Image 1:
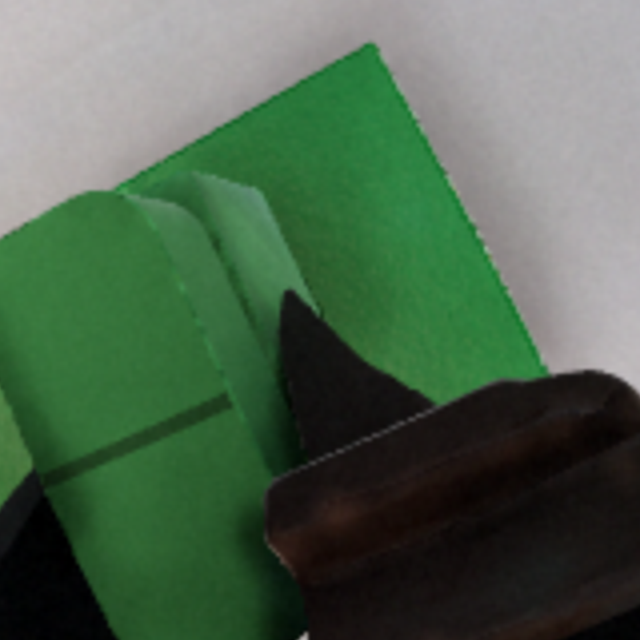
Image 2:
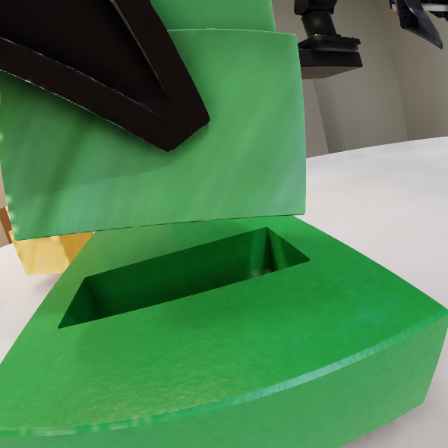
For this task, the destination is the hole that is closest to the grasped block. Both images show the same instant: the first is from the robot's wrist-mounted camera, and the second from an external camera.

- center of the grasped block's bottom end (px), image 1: (258, 385)
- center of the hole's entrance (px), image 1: (260, 364)
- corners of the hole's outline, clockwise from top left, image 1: (113, 260), (252, 183), (407, 466), (266, 527)
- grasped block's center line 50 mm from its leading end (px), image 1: (154, 433)
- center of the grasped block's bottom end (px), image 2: (158, 210)
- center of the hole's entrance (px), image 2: (177, 270)
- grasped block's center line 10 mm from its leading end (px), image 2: (154, 169)
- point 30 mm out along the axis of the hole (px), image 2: (145, 162)
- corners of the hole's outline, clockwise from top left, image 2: (84, 277), (266, 226), (311, 260), (56, 329)
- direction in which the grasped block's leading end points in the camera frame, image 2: [0.08, 0.93, 0.36]
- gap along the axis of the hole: 18.0 mm
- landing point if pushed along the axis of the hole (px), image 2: (177, 275)
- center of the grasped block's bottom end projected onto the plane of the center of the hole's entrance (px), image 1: (274, 357)

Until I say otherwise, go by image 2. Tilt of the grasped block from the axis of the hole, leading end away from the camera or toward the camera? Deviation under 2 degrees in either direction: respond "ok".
ok

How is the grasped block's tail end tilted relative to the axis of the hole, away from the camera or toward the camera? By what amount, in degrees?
toward, 1 degree

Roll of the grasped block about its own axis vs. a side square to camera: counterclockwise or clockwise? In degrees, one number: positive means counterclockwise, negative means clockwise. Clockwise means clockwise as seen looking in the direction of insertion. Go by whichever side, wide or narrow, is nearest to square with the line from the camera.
-2

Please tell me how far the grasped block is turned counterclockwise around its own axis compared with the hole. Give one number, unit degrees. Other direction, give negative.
-1

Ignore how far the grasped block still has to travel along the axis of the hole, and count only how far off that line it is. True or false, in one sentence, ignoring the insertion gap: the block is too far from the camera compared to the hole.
False, it is not too far from the camera.

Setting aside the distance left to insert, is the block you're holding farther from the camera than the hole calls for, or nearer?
Nearer

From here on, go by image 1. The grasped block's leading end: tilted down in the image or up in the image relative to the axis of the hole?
down
